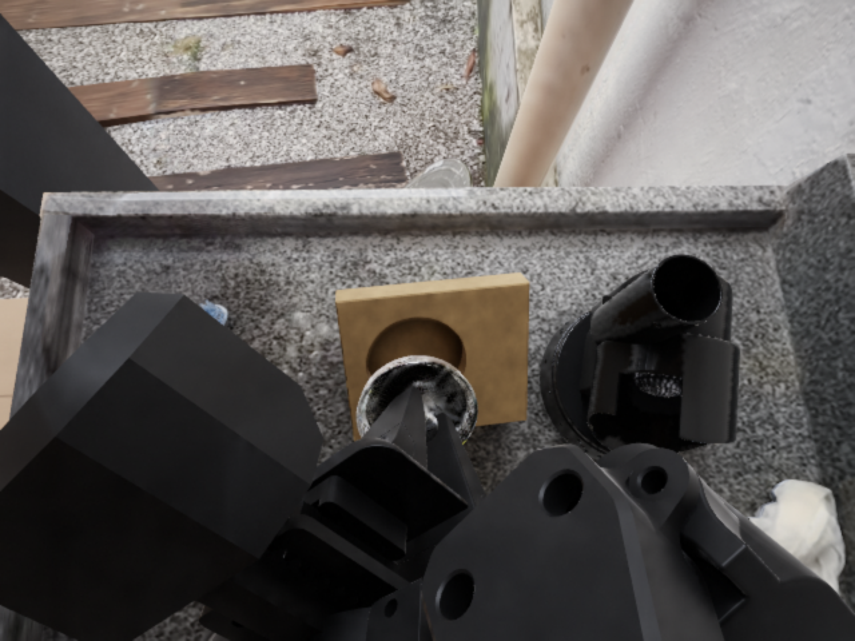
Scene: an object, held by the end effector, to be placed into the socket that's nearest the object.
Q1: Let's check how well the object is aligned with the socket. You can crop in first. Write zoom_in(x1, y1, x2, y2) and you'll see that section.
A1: zoom_in(270, 230, 510, 470)
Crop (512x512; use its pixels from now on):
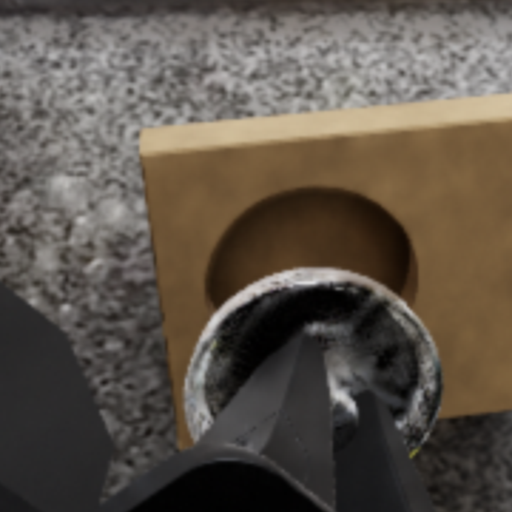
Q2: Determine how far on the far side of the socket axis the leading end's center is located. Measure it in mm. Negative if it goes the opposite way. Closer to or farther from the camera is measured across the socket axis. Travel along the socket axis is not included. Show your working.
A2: Leading end at (310, 372), socket at (312, 285)
Gap along the axis ≈ 44.8 mm
Pushed straight in, it lands at (288, 261)
Its miss has a component of 28.7 px toward the camera
Scale that way ≈ 4.13 px/mm
Offset = 28.7 / 4.13 = 6.9 mm
=> -6.9
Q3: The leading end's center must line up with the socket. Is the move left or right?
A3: right
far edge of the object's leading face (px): (332, 467)
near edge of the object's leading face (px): (287, 268)
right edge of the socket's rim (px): (417, 262)
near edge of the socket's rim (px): (291, 188)
